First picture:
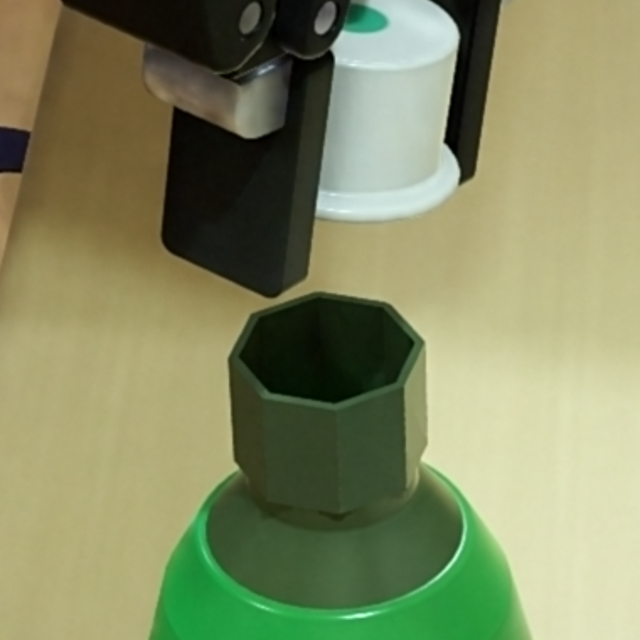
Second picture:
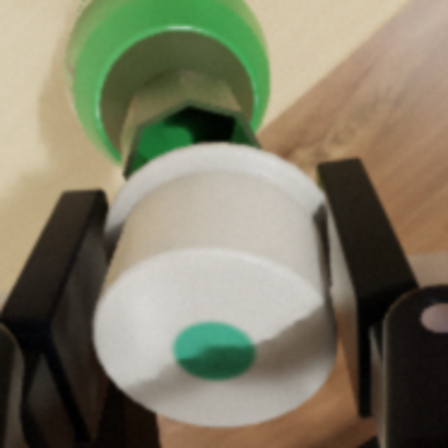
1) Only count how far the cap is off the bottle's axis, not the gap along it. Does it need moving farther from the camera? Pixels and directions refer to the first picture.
Yes.
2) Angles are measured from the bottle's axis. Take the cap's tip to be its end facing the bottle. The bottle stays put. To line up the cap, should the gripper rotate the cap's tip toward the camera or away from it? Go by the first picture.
Rotate the tip 8° away from the camera.
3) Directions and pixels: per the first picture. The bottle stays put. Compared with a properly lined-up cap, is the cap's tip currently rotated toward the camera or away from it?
The tip is rotated 8° toward the camera.
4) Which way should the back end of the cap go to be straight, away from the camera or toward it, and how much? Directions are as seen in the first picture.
Toward the camera, 8 degrees.
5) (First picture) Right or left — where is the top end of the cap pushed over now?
It is pushed over to the right.
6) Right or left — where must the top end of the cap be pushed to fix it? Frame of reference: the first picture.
It must be pushed to the left.
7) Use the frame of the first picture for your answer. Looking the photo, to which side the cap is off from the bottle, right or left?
Right
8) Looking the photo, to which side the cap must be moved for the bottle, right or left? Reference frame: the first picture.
Left
